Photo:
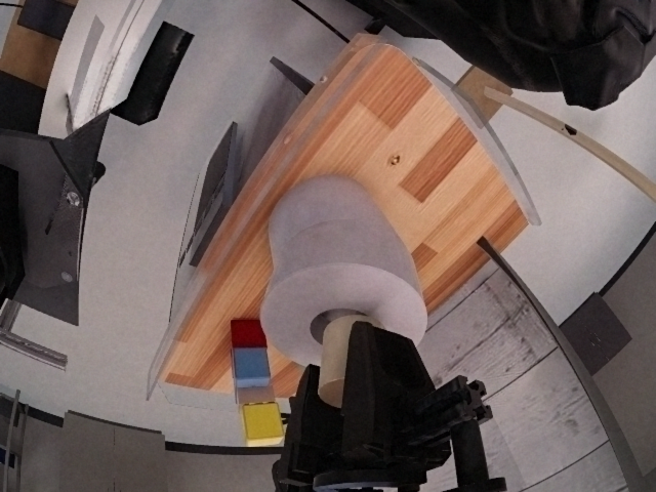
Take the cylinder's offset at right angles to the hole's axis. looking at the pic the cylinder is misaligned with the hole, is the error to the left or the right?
to the right
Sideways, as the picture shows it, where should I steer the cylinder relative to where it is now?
Further left
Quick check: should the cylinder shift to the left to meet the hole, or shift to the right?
It should shift to the left.
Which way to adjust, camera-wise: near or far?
Far.
